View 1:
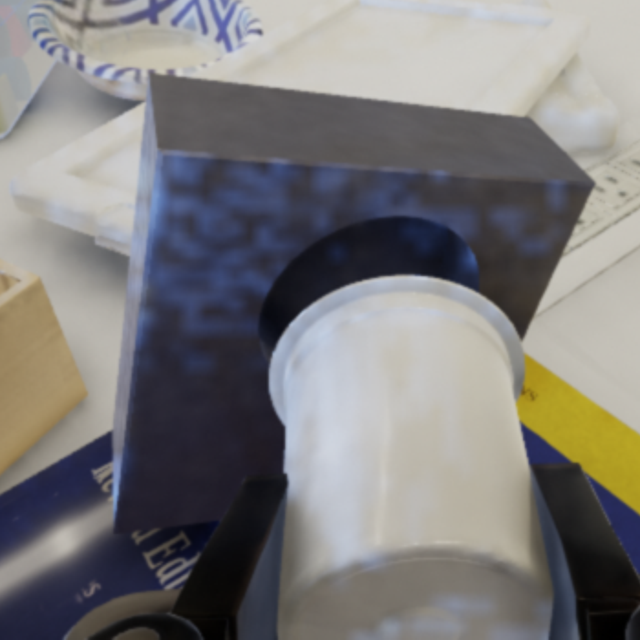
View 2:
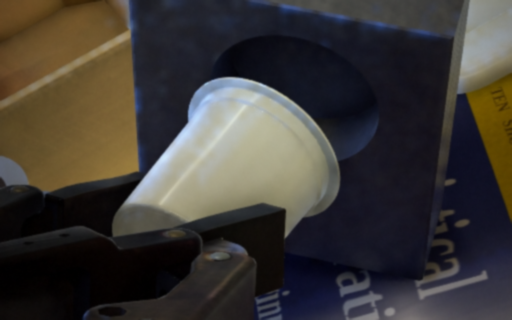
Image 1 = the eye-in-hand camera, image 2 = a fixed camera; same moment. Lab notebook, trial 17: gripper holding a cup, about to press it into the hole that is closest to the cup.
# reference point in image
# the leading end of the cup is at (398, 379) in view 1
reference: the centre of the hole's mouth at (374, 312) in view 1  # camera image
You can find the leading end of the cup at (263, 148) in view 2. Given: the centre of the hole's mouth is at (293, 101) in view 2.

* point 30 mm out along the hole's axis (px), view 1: (421, 422)
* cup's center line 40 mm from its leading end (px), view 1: (415, 587)
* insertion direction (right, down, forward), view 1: [-0.32, -0.54, 0.77]
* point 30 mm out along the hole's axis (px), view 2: (266, 178)
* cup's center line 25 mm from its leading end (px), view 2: (215, 206)
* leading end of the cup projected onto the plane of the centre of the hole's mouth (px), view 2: (283, 92)
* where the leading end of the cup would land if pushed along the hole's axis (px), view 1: (364, 302)
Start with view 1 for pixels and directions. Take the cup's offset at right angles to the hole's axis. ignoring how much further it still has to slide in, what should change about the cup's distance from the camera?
make it farther
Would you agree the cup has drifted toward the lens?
Yes
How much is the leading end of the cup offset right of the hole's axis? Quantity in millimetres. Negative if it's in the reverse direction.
-1
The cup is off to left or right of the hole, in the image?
Left
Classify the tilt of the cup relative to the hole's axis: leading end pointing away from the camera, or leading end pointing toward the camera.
away
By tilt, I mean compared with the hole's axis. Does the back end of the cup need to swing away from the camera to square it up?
Yes
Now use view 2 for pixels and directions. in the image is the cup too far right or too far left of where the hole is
too far left
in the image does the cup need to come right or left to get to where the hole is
right
